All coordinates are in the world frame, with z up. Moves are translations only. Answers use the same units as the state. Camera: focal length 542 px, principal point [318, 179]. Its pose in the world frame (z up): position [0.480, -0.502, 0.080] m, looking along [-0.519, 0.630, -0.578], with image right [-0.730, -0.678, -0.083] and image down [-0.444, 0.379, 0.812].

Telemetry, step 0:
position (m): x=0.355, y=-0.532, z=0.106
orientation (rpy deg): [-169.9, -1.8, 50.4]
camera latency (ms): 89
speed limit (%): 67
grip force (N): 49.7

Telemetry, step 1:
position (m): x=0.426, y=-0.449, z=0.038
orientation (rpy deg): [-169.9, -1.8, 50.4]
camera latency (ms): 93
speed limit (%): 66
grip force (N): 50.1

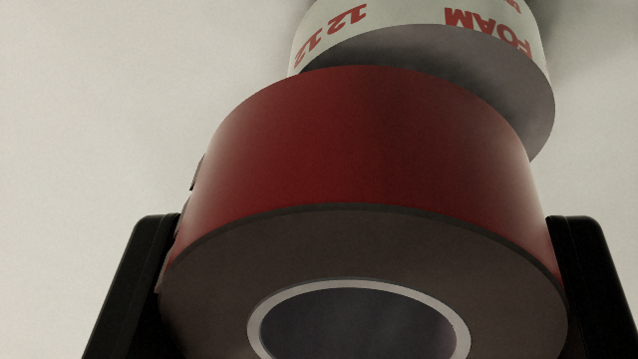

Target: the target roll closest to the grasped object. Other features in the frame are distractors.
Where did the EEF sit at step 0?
x=0.355, y=-0.532, z=0.106
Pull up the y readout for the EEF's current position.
-0.449
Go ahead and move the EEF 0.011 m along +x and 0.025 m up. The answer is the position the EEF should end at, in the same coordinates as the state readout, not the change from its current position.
x=0.437, y=-0.449, z=0.063
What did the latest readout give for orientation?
[-169.9, -1.8, 50.4]
